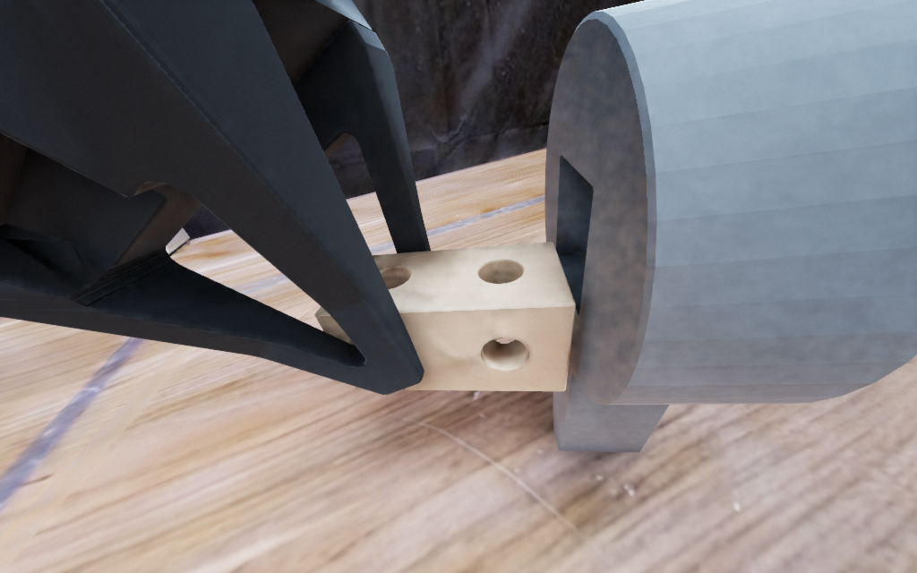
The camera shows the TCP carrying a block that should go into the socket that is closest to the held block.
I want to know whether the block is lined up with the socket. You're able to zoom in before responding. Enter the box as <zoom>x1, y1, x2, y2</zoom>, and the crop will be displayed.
<zoom>130, 3, 700, 573</zoom>
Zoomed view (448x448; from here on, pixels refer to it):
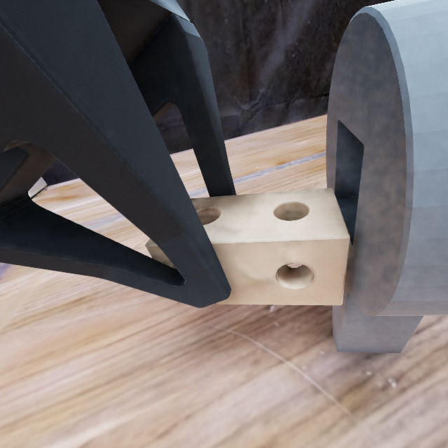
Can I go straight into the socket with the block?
Not yet. Move the block 21.6 mm toward the top of the picture and 4.6 mm to the near side. Then guide it straight in.
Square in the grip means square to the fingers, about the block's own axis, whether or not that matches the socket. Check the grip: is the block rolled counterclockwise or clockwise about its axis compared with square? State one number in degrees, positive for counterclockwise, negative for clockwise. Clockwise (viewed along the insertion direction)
-1
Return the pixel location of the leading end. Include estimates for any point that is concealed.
[337, 243]
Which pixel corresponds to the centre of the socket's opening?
[345, 179]
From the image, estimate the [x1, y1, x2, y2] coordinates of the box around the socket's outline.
[334, 118, 364, 247]
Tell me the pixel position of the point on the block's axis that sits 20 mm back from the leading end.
[280, 245]
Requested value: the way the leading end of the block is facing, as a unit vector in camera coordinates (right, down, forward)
[0.98, -0.05, -0.17]
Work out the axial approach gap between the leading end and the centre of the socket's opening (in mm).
3.0
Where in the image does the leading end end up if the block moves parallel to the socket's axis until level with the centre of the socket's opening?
[346, 243]
